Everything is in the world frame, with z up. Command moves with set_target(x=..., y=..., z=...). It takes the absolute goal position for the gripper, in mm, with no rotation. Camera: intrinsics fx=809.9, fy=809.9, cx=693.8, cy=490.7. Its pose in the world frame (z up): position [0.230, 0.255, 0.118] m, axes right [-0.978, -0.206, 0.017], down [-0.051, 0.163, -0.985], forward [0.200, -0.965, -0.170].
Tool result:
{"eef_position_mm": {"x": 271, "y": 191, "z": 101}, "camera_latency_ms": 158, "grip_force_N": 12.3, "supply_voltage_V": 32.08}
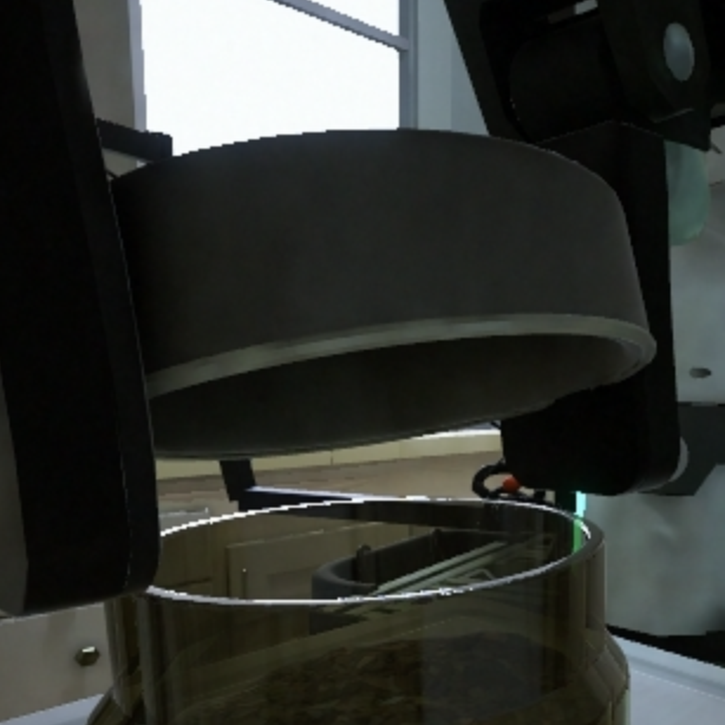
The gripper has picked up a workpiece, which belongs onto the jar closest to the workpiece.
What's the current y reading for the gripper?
191
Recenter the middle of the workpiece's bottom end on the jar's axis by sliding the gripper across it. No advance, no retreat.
set_target(x=273, y=192, z=101)
